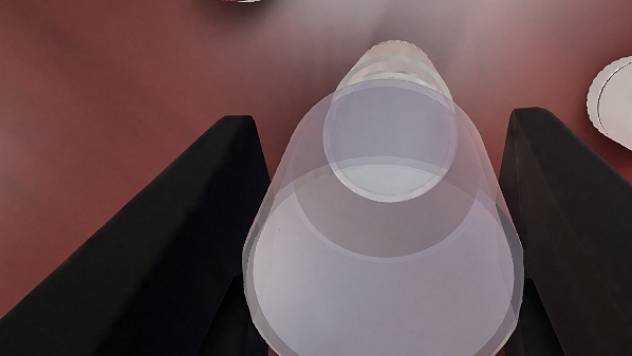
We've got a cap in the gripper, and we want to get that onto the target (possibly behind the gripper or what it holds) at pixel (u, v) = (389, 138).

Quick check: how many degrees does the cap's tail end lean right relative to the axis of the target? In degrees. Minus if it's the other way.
1
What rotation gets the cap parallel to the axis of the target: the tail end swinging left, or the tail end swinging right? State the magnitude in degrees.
1 degree left
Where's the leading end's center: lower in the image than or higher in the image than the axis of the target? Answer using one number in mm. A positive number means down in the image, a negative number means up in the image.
-0.3
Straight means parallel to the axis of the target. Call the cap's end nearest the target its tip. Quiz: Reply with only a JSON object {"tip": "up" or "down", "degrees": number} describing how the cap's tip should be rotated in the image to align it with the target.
{"tip": "down", "degrees": 9}
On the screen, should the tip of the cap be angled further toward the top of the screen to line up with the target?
No
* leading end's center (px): [384, 177]
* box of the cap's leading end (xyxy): [284, 78, 487, 263]
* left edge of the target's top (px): [322, 137]
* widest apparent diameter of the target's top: 136 px
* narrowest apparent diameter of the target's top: 131 px
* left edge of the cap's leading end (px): [284, 175]
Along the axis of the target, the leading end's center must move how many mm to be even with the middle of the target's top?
Hard to tell when looking along the axis: about 23 to 34 mm. A look from the side would help.
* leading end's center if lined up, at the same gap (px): [386, 180]
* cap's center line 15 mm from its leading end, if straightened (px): [380, 216]
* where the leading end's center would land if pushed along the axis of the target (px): [388, 136]
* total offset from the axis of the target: 0.4 mm
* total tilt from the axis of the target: 9 degrees
